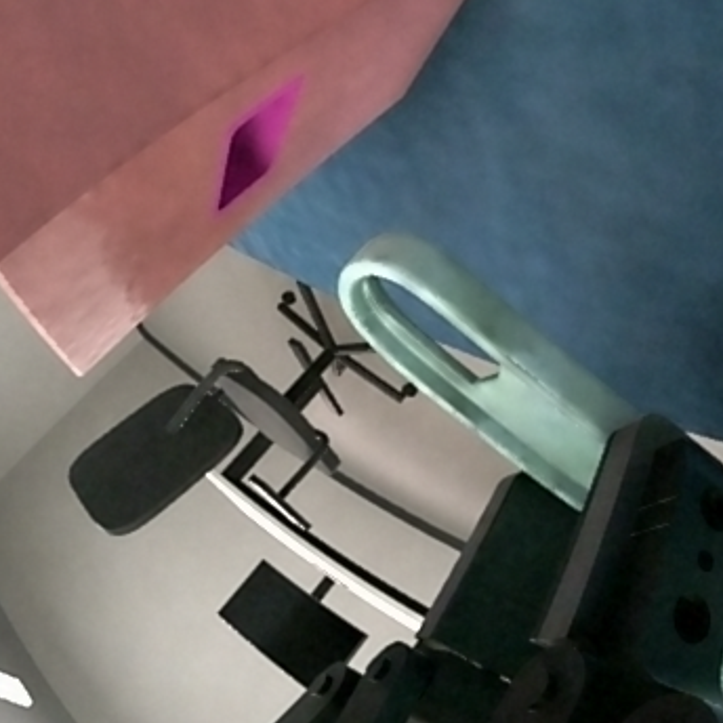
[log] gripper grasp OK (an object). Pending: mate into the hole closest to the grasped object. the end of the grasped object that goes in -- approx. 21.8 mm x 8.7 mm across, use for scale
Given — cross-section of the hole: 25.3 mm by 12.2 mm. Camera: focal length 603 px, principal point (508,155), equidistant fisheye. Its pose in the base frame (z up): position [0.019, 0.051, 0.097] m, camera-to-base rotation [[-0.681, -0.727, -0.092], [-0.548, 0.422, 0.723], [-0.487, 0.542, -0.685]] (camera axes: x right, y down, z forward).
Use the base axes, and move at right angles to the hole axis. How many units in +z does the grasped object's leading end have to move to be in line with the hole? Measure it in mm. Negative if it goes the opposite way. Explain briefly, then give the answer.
Move down in the image ≈ -0.1 mm, along [-0.05, 0.44, 0.90]
Move away from the camera ≈ -6.1 mm, along [-0.09, 0.89, -0.44]
z: -0.1 × 0.9 + -6.1 × -0.44 = 2.6 mm
Answer: 2.6

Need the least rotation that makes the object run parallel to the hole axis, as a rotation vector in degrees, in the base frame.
[0, 1, -1]

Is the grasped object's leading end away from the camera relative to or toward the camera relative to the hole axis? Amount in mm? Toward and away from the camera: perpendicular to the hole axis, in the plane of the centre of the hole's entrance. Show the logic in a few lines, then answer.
Leading end at (355,255), hole at (253,153)
Gap along the axis ≈ 21.0 mm
Pushed straight in, it lands at (260,162)
Its miss has a component of 10.9 px away from the camera
Scale that way ≈ 1.8 px/mm
Offset = 10.9 / 1.8 = 6.1 mm
Answer: away, 6.1 mm

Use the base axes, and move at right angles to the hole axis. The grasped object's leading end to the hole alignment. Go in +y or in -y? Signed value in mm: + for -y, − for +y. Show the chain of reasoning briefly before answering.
Move down in the image ≈ -0.1 mm, along [-0.05, 0.44, 0.90]
Move away from the camera ≈ -6.1 mm, along [-0.09, 0.89, -0.44]
y: -0.1 × 0.44 + -6.1 × 0.89 = -5.5 mm
Answer: 5.5

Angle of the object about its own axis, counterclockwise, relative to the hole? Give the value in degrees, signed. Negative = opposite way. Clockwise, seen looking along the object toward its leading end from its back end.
-12

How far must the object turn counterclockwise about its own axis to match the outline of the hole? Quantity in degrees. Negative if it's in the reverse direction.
12

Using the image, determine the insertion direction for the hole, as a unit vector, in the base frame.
[0.99, 0.10, 0.00]

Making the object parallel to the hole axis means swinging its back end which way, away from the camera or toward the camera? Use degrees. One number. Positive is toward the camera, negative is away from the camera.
0

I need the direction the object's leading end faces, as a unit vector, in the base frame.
[0.99, 0.11, 0.02]

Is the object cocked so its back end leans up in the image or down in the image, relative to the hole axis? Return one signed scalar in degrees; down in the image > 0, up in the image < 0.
-1

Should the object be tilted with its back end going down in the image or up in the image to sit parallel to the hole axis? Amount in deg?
down, 1°
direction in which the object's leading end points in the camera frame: [-0.75, -0.66, -0.02]
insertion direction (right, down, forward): [-0.73, -0.68, -0.02]
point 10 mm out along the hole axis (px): (299,200)
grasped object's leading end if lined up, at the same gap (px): (353,253)
